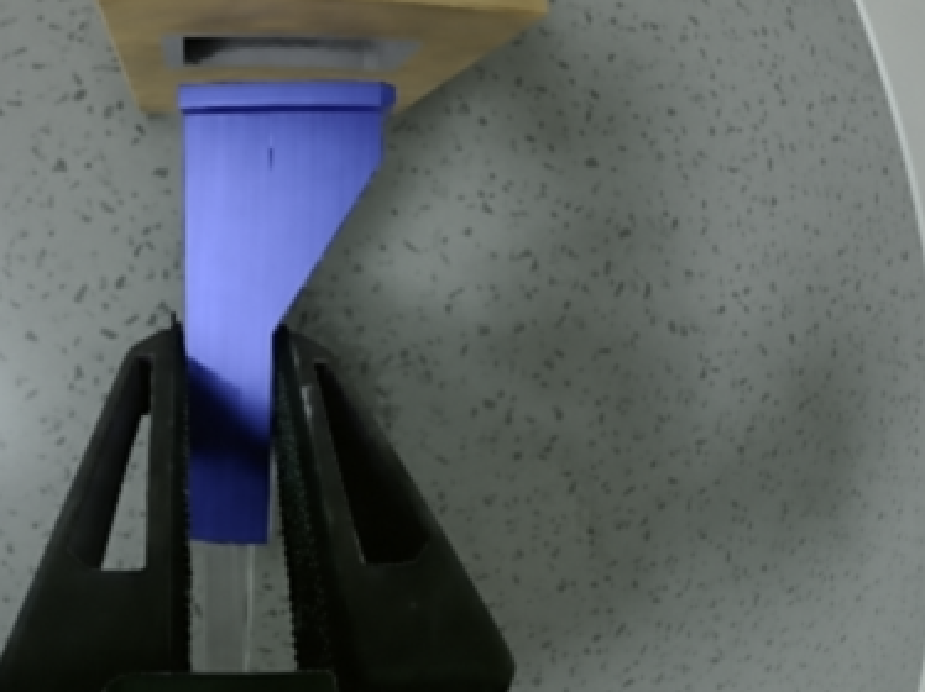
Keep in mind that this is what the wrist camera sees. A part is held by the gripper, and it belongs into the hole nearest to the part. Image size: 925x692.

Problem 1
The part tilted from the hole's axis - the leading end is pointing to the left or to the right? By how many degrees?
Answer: 0°

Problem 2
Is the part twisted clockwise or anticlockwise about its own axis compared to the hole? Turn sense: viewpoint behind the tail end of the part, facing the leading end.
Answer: anticlockwise

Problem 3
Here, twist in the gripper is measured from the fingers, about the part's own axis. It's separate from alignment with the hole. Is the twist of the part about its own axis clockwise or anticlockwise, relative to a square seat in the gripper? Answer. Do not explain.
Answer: anticlockwise

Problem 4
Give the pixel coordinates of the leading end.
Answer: (288, 91)

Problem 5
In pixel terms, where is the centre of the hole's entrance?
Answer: (288, 52)

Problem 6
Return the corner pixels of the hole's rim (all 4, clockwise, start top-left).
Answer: (182, 37), (404, 42), (377, 69), (184, 65)

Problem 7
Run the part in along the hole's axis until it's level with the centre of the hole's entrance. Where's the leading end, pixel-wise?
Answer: (287, 52)
